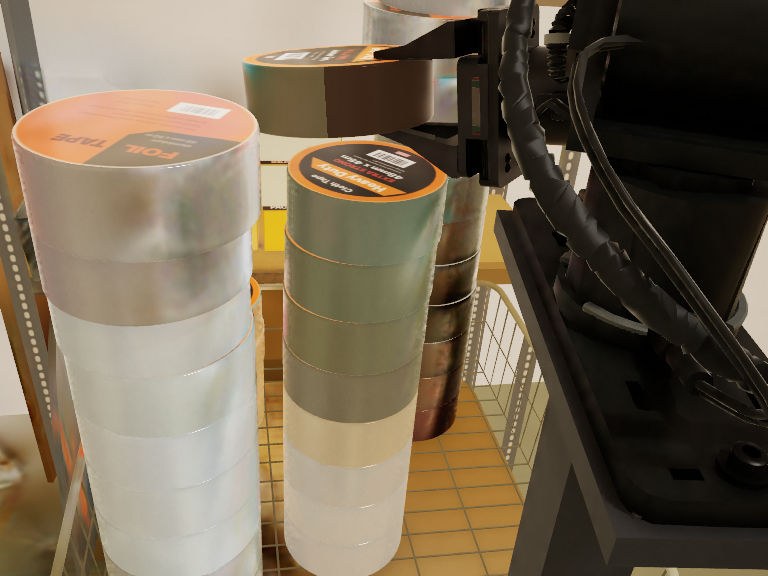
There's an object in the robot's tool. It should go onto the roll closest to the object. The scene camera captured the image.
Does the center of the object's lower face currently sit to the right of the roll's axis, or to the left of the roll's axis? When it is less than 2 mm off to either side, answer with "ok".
left
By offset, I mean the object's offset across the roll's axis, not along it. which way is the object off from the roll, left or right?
left
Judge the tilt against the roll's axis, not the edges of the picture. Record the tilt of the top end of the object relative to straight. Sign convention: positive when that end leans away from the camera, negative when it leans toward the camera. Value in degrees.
8°
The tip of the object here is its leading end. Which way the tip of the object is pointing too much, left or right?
It points too much to the right.
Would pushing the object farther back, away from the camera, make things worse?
No
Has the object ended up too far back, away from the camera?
No
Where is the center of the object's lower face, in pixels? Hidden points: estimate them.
(341, 119)
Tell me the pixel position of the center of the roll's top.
(367, 168)
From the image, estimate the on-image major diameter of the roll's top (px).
160
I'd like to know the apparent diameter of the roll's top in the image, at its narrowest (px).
61
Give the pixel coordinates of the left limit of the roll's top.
(287, 163)
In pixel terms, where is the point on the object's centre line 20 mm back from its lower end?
(339, 90)
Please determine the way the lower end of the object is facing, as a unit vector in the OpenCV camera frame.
[0.04, 0.91, 0.40]
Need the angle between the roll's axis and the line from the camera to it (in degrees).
68
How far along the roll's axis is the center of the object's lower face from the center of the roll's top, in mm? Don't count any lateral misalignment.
43.5 mm
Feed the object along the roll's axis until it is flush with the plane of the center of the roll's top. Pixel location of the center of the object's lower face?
(339, 175)
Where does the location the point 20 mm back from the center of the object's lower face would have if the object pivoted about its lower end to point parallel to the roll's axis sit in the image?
(342, 91)
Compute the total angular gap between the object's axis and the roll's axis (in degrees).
10
